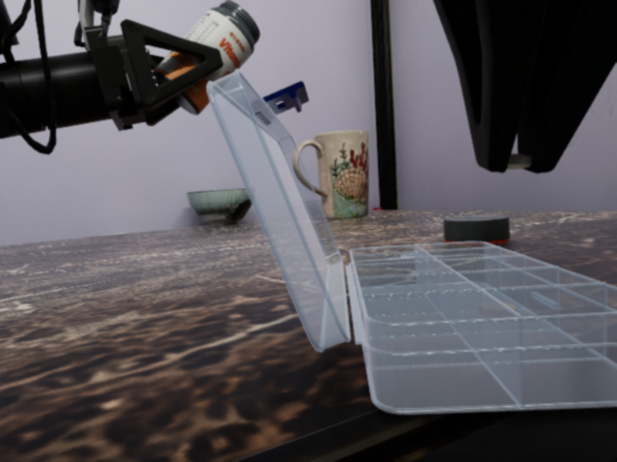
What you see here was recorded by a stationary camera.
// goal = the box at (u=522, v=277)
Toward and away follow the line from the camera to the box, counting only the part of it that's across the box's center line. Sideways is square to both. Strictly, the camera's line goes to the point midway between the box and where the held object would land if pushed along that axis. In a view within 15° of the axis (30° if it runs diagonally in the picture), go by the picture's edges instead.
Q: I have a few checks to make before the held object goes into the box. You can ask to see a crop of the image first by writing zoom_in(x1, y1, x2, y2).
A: zoom_in(377, 100, 617, 340)
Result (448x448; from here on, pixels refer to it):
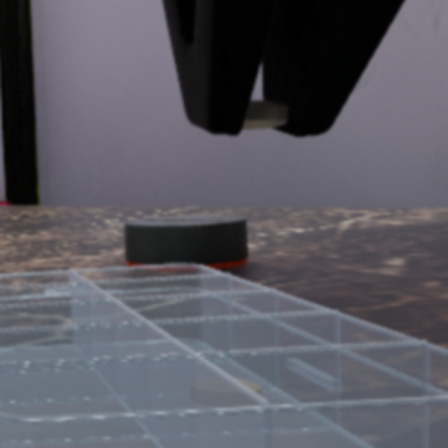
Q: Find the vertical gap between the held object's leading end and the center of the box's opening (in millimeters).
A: 30.9 mm
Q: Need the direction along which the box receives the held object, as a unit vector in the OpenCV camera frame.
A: [0.07, 0.99, 0.09]
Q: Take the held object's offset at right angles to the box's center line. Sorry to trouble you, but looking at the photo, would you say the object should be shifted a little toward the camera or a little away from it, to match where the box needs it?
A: toward
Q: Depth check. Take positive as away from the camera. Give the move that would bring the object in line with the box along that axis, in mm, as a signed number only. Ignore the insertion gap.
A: -18.3
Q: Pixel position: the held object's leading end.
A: (249, 129)
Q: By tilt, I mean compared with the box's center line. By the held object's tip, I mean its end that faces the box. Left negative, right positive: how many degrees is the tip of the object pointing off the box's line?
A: -5°
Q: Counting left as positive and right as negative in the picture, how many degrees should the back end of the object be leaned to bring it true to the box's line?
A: 5°
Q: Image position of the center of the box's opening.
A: (272, 331)
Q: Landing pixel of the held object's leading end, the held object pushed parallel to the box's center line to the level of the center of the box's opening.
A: (254, 309)
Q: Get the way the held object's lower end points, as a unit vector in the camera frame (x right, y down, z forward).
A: [-0.02, 1.00, 0.10]
